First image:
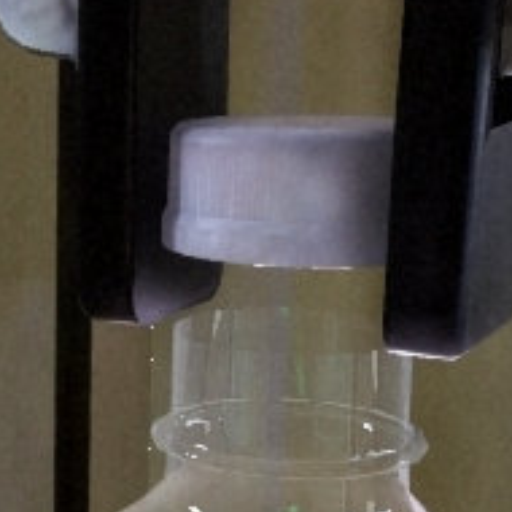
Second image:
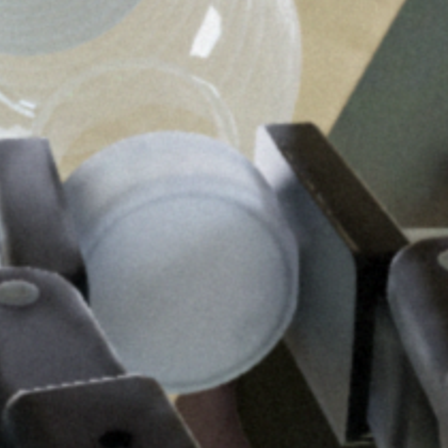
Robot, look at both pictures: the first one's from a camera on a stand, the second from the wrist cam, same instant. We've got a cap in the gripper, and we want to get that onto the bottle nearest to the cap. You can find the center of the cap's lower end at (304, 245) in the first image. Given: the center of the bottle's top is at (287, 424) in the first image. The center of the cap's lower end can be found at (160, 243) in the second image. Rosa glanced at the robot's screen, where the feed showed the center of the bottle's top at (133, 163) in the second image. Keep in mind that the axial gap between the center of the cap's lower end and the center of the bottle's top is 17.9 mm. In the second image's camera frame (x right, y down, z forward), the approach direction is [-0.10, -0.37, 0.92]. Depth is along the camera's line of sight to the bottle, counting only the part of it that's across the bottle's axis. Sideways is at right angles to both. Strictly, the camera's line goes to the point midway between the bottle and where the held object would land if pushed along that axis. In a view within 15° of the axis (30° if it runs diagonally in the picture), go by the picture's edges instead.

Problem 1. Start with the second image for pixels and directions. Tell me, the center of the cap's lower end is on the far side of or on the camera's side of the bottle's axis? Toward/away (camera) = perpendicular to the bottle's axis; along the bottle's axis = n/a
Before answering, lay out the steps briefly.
The second image: leading end at (160, 243), bottle at (133, 163)
The first image: leading end at (304, 245), bottle at (287, 424)
Let g be the gap along the axis, d the offset away from the second image's camera, and s the offset to the right in the second image
s ≈ -0.8 mm
In the second image it looks 9.7 mm out along the axis: 0.43 g + 0.9 d = 9.7
In the first image it looks 17.9 mm out along the axis: 0.97 g + 0.25 d = 17.9
Solving: g = 17.9 mm, d = 2.2 mm
Answer: far side
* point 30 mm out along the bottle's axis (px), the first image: (301, 124)
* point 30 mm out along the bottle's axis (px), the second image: (181, 274)
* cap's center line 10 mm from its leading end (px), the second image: (177, 284)
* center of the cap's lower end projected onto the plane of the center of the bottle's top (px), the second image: (134, 180)
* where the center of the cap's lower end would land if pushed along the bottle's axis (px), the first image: (295, 419)
